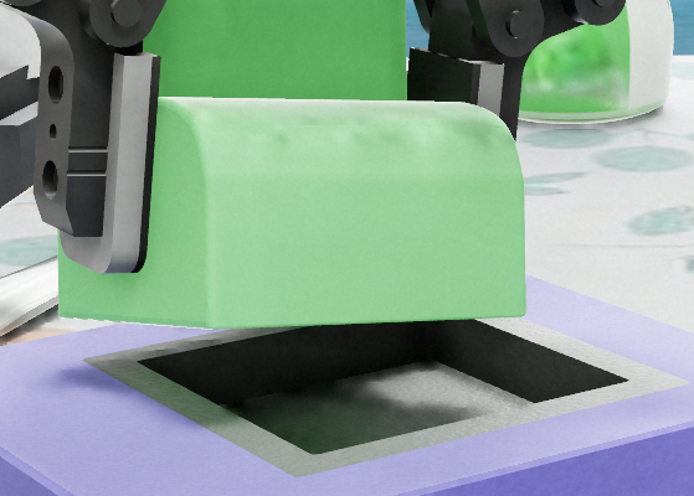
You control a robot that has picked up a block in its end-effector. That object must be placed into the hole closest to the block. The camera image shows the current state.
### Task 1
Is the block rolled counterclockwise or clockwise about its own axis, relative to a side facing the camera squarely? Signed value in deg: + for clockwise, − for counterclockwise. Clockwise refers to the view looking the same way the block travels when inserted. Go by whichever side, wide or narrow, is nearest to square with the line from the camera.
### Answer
-29
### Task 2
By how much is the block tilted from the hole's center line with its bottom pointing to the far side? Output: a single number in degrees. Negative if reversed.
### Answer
-14
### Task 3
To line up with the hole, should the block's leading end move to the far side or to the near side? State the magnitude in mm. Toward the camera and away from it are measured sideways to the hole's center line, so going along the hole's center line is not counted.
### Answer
Near side, 0.9 mm
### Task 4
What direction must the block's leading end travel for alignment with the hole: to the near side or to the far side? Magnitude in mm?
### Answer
Near side, 0.9 mm
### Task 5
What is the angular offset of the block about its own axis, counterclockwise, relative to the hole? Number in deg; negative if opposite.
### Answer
-1
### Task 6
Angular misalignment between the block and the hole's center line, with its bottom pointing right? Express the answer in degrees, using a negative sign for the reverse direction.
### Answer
-1
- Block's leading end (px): [286, 317]
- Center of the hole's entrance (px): [377, 370]
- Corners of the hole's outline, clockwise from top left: [135, 361], [429, 301], [631, 380], [313, 455]
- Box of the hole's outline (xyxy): [135, 301, 631, 455]
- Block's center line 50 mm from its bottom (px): [283, 35]
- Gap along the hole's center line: 10.3 mm
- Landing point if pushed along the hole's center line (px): [289, 372]
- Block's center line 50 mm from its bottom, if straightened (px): [275, 38]
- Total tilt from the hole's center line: 14°
